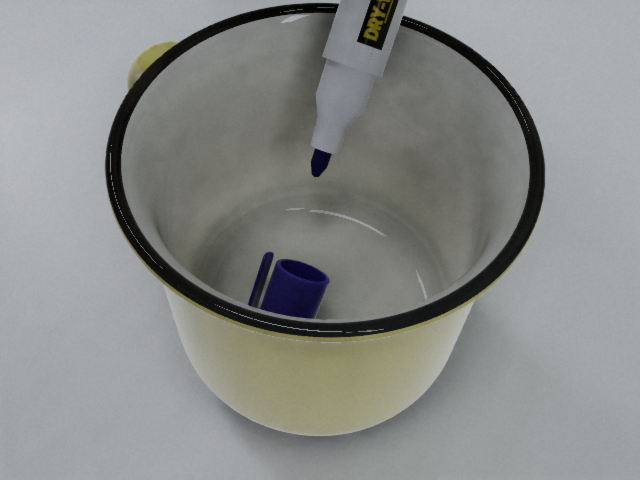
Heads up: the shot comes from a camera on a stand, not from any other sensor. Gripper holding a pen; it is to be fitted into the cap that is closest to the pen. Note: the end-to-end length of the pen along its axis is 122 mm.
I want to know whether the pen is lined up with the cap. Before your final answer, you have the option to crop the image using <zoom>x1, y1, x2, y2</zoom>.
<zoom>120, 20, 430, 330</zoom>
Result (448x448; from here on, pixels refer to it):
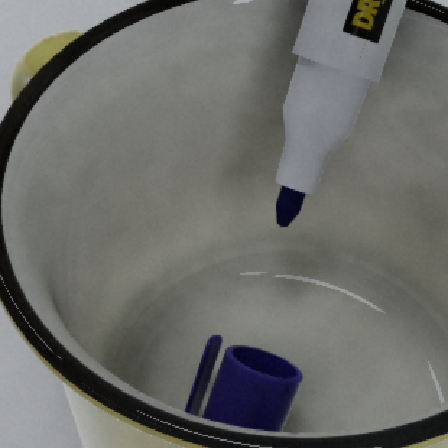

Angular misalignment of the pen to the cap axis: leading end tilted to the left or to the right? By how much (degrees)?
1° right

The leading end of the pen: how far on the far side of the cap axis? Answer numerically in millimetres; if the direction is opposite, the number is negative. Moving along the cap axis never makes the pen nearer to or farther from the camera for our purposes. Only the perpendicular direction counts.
-6

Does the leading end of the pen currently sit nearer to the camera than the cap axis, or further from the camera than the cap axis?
nearer

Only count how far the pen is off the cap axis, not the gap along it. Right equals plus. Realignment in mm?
6 mm

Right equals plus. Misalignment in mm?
-6 mm

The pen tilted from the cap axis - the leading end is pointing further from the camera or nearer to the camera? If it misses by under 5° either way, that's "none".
none

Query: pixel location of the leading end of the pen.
(281, 227)

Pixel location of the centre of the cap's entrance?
(264, 362)

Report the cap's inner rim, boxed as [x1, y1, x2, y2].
[232, 347, 297, 378]

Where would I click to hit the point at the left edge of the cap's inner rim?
(232, 350)

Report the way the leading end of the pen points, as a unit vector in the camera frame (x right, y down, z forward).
[-0.32, 0.91, 0.28]

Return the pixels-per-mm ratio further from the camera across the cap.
1.6

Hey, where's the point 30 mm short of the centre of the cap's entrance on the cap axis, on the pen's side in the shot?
(319, 214)

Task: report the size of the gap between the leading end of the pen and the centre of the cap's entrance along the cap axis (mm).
27
